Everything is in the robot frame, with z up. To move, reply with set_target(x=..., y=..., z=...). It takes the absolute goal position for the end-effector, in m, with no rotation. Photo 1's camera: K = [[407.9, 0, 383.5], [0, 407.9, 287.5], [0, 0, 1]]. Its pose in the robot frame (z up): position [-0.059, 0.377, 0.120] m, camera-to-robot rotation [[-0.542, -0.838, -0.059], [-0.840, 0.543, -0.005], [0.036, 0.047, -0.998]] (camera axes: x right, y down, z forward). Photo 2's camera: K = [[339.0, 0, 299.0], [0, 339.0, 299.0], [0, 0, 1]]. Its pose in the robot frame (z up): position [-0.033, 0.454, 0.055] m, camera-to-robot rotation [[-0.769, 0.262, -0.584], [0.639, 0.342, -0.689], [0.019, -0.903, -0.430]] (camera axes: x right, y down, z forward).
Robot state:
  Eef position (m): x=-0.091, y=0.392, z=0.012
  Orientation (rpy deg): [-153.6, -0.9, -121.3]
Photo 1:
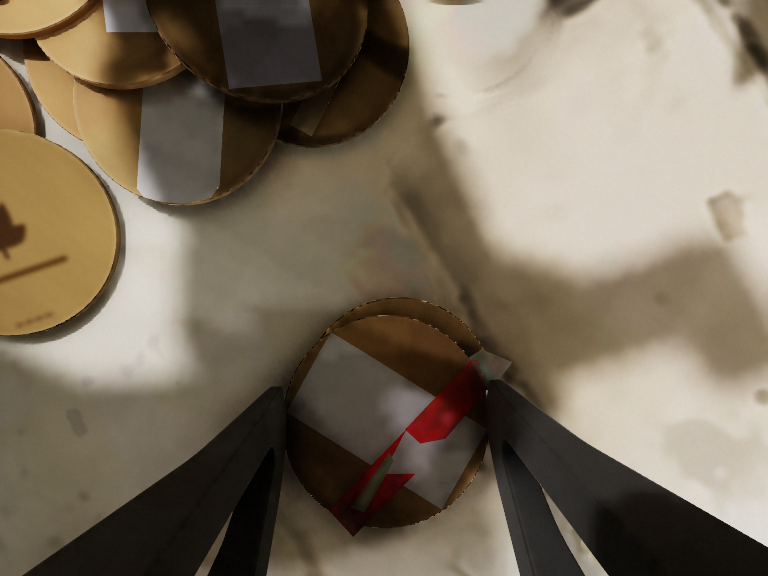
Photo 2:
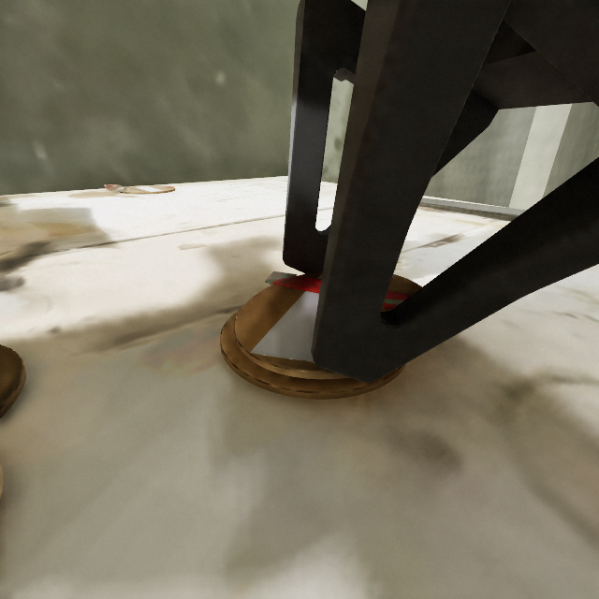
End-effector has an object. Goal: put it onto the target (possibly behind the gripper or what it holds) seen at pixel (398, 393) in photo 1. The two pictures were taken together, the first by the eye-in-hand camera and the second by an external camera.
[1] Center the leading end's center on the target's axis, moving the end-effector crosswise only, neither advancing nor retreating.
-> set_target(x=-0.089, y=0.386, z=0.012)
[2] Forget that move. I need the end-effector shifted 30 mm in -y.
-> set_target(x=-0.091, y=0.362, z=0.012)
